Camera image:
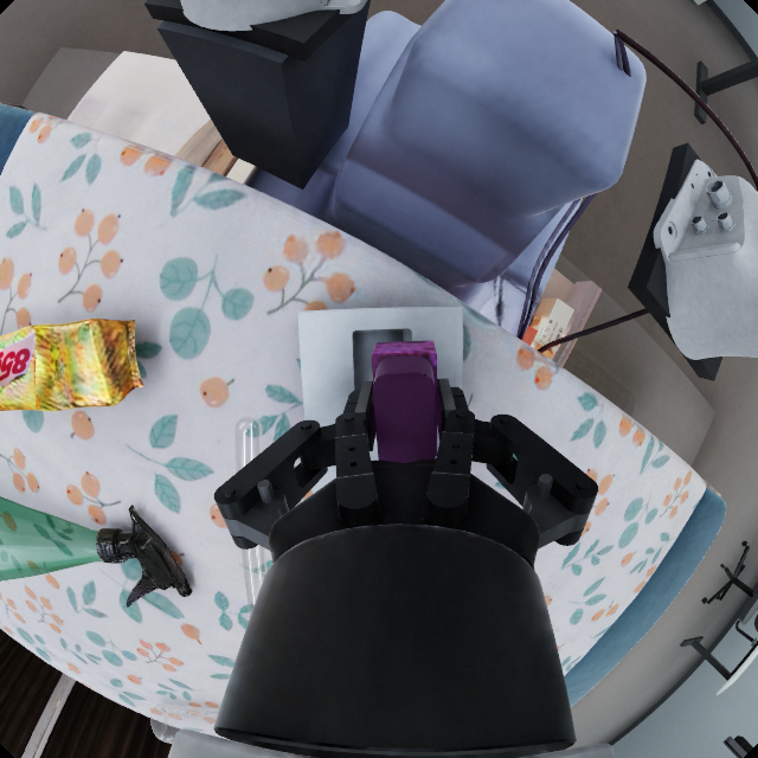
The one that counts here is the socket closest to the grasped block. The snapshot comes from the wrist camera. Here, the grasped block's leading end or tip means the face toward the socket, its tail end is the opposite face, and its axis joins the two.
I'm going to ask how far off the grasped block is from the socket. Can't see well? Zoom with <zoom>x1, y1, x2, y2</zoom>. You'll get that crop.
<zoom>320, 290, 520, 490</zoom>
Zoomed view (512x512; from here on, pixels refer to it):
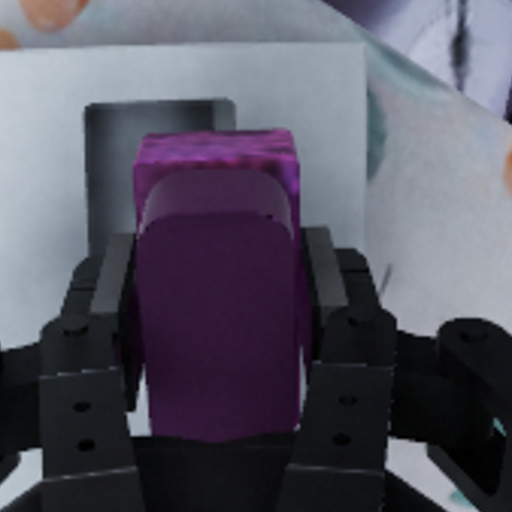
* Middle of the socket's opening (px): x=163, y=243
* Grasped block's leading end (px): x=223, y=266
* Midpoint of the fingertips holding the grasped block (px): x=221, y=282
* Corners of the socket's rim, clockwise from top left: x=82, y=103, x=235, y=97, x=238, y=371, x=94, y=383
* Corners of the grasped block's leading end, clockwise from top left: x=140, y=133, x=293, y=127, x=295, y=384, x=160, y=387
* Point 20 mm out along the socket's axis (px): x=178, y=263
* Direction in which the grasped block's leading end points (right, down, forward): [0.08, -0.39, 0.92]
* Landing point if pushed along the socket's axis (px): x=213, y=256
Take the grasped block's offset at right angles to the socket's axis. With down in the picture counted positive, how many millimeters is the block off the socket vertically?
3.5 mm
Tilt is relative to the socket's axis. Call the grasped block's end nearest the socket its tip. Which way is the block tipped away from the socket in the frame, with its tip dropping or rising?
rising
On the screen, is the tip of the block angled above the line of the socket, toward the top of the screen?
Yes
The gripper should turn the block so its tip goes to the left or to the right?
So the tip goes to the left.
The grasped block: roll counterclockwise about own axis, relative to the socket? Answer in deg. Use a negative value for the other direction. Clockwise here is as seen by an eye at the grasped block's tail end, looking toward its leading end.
3
